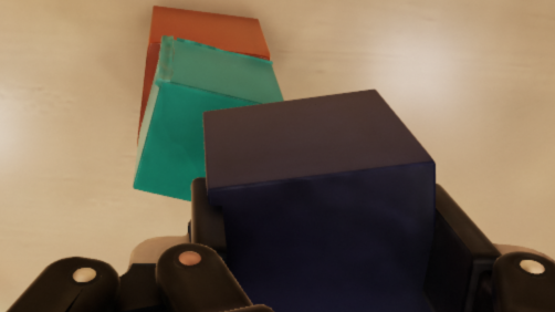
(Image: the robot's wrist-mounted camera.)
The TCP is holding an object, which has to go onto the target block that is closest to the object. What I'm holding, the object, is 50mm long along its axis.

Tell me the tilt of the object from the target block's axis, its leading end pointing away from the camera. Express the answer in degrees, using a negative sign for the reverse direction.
+5
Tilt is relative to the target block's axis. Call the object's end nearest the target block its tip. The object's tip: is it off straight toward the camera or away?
Away, by 5°.
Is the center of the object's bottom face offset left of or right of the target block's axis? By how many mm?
Right, 26.9 mm
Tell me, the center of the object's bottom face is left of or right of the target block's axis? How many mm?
Right, 26.9 mm
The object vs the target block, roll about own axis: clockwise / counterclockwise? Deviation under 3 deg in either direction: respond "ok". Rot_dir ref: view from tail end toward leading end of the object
Counterclockwise
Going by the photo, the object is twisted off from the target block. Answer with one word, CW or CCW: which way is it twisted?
CCW
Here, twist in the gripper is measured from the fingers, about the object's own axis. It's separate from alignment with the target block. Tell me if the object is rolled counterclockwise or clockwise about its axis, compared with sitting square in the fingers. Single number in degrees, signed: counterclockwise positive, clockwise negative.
+9
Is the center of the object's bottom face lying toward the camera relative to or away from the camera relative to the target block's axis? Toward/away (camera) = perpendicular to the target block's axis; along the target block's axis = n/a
Toward
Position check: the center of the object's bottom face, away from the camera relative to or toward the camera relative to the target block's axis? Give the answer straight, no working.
Toward
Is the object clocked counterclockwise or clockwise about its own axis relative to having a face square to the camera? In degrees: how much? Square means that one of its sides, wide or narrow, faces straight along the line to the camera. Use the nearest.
Clockwise, 12 deg
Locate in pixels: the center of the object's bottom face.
(294, 176)
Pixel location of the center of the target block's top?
(205, 150)
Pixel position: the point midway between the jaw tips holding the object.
(309, 208)
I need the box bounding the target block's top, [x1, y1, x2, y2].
[127, 77, 289, 215]
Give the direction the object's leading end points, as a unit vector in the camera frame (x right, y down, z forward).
[0.02, -0.40, 0.92]
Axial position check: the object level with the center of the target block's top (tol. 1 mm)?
No
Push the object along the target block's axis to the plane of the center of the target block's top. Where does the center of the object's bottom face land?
(280, 128)
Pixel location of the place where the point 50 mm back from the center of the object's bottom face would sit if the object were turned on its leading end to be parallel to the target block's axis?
(327, 285)
